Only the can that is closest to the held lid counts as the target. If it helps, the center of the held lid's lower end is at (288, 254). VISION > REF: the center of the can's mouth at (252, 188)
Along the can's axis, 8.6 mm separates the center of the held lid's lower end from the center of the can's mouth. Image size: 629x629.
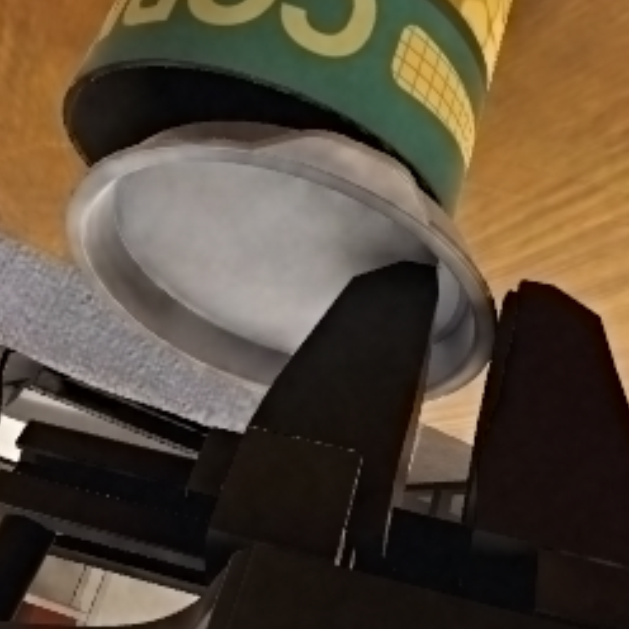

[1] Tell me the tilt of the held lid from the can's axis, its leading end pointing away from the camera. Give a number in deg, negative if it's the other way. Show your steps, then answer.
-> Leading end at (288, 254)
10 mm back along its center line: (269, 307)
If it were straight, that would be at (268, 312)
The difference has a component of 3.9 px nearer to the camera
At about 2.13 px/mm, that's 3.9 / 2.13 = 1.8 mm
Its tail end leans asin(1.8 / 10) = 10° that way, so its leading end points further from the camera
Final answer: 10
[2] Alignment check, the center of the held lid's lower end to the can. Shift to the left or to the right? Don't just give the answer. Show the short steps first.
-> Leading end at (288, 254), can at (252, 188)
Gap along the axis ≈ 8.6 mm
Pushed straight in, it lands at (305, 207)
Its miss has a component of 56.6 px to the right
Scale that way ≈ 6.2 px/mm
Offset = 56.6 / 6.2 = 9.1 mm
Final answer: Left
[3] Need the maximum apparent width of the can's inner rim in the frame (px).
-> 393 px
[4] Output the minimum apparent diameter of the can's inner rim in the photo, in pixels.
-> 170 px
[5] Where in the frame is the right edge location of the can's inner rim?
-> (432, 255)
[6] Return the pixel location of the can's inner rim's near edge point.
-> (281, 90)
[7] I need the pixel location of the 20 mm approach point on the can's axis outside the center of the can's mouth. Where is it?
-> (208, 300)
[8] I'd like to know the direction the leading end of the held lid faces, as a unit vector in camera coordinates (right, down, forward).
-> [0.26, -0.74, 0.62]
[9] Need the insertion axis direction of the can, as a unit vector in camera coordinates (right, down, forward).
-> [0.30, -0.84, 0.46]
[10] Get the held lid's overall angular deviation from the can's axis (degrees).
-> 11°
